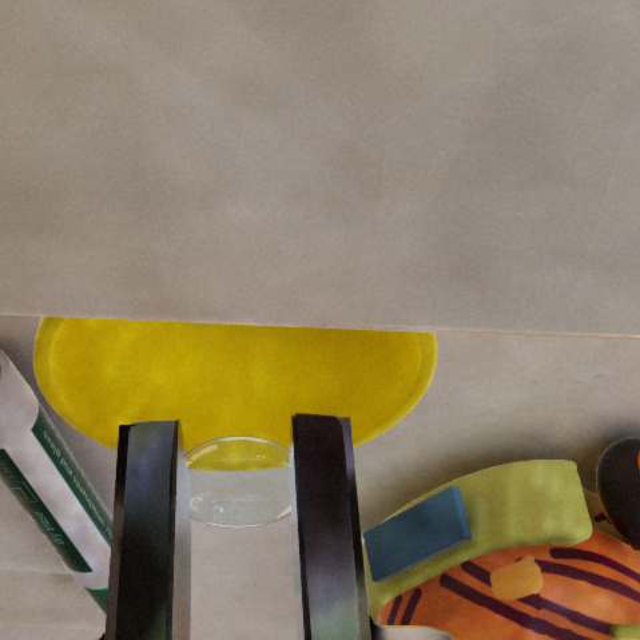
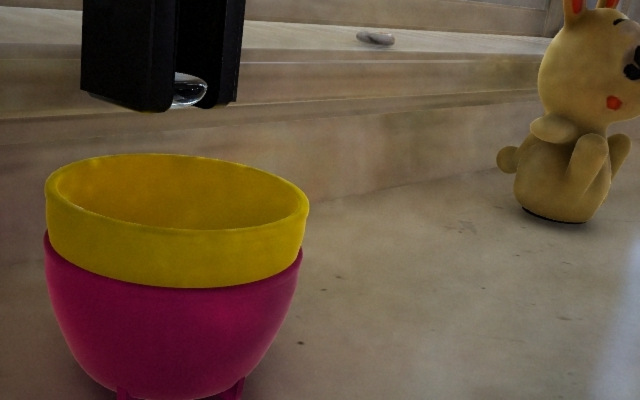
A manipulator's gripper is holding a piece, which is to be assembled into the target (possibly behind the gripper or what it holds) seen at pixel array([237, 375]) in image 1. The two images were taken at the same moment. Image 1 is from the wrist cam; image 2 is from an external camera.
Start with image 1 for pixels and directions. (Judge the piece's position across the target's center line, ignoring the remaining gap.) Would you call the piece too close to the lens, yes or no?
Yes
